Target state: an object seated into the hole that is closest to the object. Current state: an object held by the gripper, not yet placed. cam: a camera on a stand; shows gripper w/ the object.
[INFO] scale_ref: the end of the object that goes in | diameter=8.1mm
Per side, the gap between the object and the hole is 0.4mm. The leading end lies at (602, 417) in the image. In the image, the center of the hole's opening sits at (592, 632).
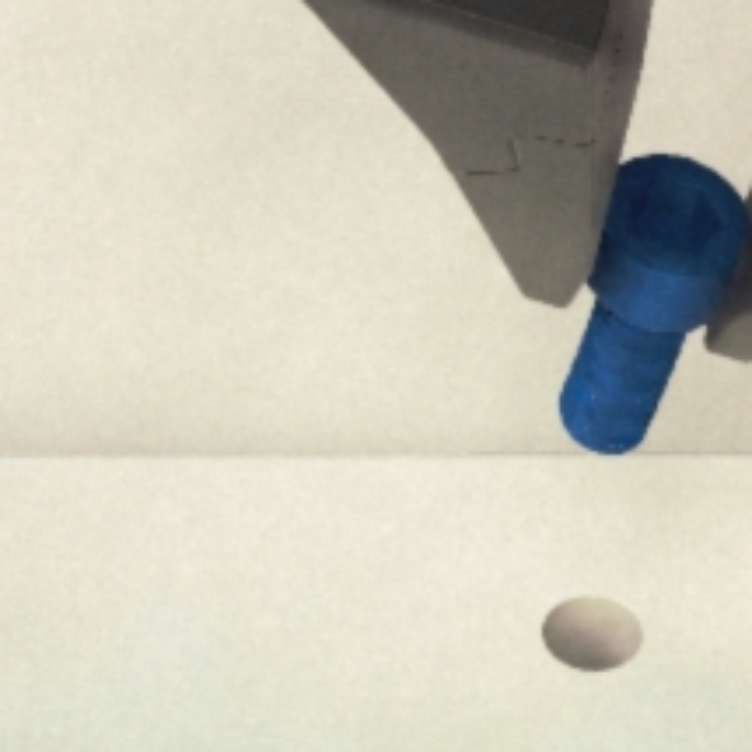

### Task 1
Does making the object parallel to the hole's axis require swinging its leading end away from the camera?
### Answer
no
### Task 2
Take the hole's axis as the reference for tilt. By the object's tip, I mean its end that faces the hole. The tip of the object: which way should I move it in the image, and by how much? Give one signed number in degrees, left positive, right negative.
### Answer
-9°
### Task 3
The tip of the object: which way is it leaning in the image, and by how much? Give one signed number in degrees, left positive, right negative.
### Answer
9°
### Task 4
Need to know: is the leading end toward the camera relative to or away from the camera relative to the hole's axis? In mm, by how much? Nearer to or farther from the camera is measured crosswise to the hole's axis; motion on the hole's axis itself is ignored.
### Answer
toward, 1.3 mm
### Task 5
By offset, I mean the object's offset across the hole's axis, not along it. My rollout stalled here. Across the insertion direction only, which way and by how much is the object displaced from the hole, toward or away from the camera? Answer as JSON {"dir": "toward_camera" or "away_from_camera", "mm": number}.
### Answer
{"dir": "toward_camera", "mm": 1.3}
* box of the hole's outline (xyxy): [544, 595, 641, 669]
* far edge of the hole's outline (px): (596, 595)
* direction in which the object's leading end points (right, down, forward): [-0.18, 0.52, 0.83]
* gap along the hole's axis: 29.2 mm
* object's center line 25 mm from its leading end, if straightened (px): (620, 198)
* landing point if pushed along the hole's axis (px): (583, 642)
